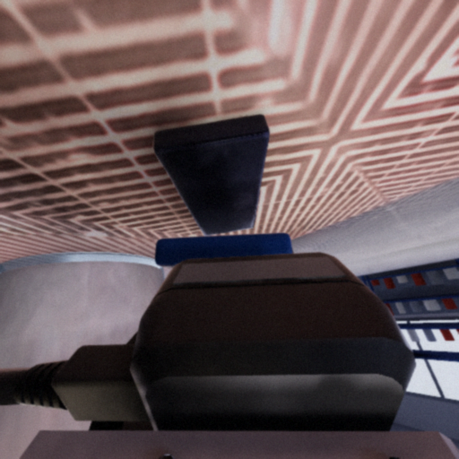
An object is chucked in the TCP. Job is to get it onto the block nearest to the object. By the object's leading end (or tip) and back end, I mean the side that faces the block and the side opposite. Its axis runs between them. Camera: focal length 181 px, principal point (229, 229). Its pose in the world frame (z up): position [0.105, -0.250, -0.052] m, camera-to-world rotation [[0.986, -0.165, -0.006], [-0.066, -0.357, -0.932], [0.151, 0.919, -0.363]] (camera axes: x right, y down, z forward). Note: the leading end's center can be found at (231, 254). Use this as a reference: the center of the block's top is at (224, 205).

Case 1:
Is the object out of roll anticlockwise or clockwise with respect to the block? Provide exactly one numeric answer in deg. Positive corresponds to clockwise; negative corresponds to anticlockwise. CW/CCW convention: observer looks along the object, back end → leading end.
-1
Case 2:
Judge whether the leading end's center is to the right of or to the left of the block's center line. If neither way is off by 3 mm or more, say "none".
none
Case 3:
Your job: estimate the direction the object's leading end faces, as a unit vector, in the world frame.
[0.12, 0.11, -0.99]
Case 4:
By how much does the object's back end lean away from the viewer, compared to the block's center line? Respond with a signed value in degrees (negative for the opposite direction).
7
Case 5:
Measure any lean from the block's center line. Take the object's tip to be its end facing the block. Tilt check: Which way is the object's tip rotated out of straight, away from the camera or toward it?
The tip is rotated 7° toward the camera.
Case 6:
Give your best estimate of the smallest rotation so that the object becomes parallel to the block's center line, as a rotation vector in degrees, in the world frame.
[-7, 7, 0]
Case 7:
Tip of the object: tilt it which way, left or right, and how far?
7° to the left
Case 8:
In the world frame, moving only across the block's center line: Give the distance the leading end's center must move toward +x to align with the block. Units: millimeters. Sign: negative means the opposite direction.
0
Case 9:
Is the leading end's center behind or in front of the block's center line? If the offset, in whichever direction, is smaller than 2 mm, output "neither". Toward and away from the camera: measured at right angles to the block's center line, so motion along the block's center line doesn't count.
In front
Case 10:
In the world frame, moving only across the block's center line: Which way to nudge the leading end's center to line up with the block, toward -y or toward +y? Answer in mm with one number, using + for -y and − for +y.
4
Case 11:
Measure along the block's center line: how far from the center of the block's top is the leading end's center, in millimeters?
46 mm
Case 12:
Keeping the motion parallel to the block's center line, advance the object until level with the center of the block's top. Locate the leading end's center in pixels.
(223, 203)
